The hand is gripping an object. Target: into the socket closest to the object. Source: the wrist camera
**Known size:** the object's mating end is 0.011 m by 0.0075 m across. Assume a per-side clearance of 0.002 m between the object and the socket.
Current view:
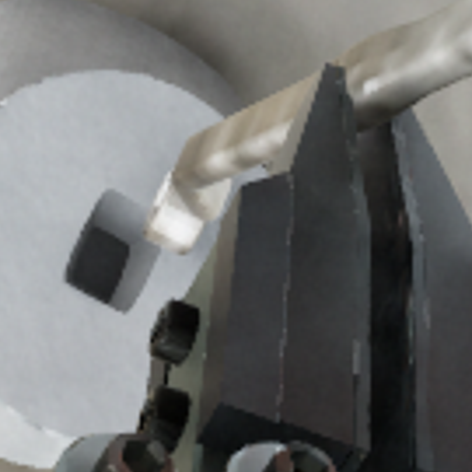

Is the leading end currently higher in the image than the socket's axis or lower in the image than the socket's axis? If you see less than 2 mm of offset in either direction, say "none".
higher
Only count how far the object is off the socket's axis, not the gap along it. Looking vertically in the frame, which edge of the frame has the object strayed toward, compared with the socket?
The top edge
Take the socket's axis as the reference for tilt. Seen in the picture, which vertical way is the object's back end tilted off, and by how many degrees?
Down, 5°
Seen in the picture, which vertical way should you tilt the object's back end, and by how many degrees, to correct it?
Up, 5°
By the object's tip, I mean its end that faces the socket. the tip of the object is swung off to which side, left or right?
right
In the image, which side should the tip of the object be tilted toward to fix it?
Left
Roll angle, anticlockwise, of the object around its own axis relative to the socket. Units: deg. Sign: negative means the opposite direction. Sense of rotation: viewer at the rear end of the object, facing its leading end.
2
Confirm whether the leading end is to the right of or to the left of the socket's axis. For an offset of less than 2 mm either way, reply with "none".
right
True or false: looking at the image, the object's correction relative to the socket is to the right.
False
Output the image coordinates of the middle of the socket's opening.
(116, 250)
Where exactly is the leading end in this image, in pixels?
(170, 216)
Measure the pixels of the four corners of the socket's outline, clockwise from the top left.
(103, 184), (173, 223), (130, 318), (58, 279)
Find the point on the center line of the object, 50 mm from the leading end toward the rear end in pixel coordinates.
(294, 162)
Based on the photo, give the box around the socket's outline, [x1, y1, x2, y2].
[58, 184, 173, 318]
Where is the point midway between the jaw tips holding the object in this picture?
(348, 81)
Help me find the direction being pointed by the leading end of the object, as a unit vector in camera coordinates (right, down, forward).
[-0.36, 0.30, 0.88]
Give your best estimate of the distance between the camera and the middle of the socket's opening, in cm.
28.0 cm
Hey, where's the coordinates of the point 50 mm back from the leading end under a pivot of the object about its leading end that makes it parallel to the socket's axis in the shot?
(305, 129)
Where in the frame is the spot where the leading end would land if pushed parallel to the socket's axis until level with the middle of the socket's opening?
(164, 220)
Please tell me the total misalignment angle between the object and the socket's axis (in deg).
5°
